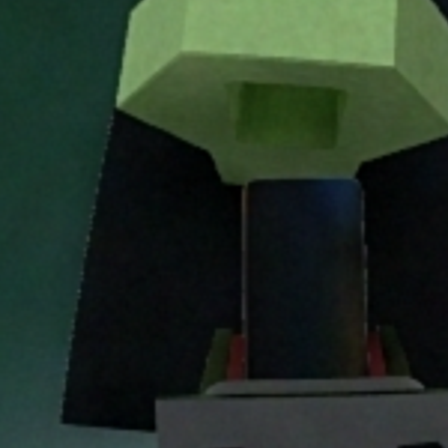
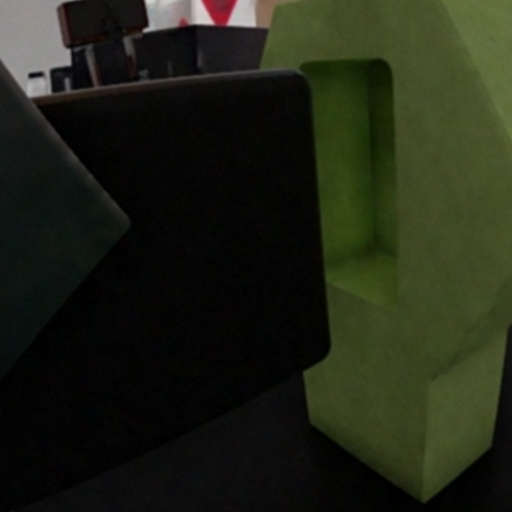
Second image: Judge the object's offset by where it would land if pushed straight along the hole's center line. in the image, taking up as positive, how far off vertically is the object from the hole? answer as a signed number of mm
-1.8 mm

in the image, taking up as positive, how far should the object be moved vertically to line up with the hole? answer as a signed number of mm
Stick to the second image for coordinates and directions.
+1.8 mm

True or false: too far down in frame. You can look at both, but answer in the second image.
True

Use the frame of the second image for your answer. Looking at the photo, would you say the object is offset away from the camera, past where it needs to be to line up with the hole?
No

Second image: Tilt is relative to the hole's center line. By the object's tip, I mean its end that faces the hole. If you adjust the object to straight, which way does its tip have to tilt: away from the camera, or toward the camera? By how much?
Toward the camera, 5 degrees

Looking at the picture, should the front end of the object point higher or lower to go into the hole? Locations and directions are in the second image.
lower
